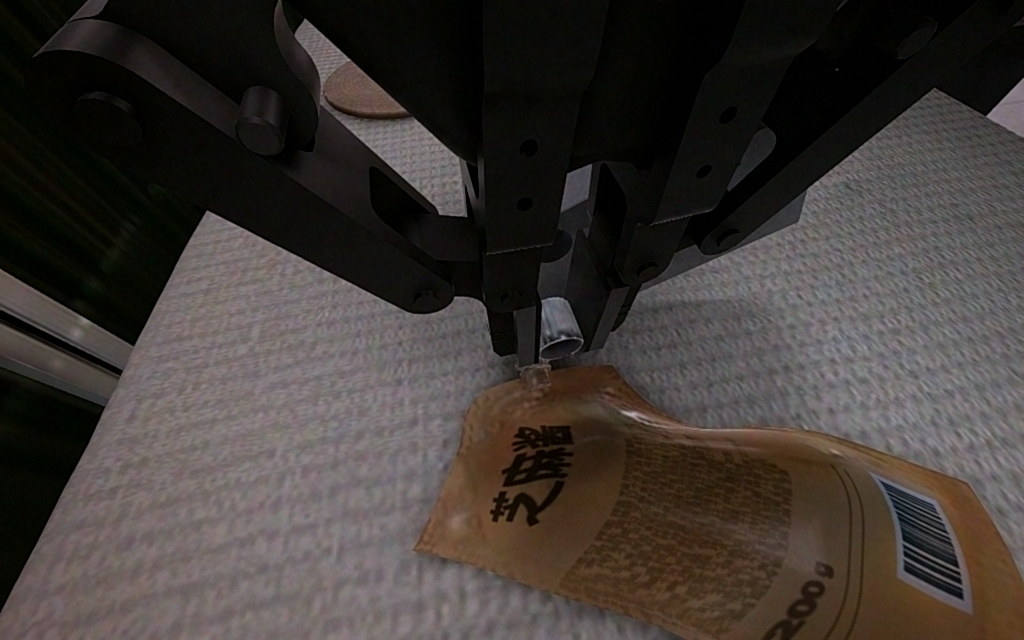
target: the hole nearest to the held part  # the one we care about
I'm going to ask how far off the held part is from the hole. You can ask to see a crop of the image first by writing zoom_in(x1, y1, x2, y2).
zoom_in(470, 200, 650, 380)
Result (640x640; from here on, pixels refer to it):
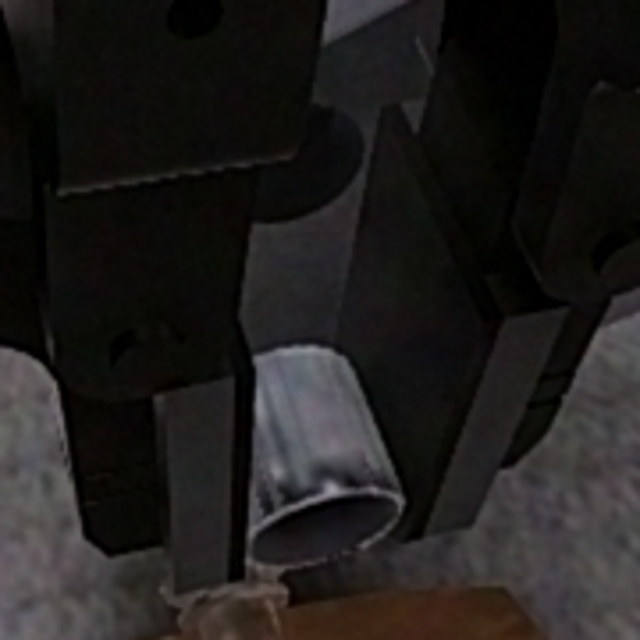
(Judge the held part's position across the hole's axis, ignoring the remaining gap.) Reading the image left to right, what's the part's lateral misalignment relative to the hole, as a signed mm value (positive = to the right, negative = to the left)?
-9.2 mm
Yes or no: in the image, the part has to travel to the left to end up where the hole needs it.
No
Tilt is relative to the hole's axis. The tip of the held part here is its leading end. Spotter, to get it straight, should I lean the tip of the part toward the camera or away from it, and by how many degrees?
Away from the camera, 7°
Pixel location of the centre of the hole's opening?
[289, 166]
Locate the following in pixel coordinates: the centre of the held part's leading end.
[273, 386]
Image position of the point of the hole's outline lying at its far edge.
[305, 216]
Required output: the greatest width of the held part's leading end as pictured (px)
160 px
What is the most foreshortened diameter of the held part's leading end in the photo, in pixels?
75 px
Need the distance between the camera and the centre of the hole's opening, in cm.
14.5 cm
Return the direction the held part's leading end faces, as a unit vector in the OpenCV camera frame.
[-0.24, -0.85, 0.47]
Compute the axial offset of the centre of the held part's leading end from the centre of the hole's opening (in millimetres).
26.9 mm
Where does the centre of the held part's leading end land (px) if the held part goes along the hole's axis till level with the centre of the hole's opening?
[207, 193]
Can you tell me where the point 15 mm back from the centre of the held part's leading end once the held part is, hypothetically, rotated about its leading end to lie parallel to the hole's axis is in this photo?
[317, 516]
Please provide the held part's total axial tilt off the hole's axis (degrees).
7°
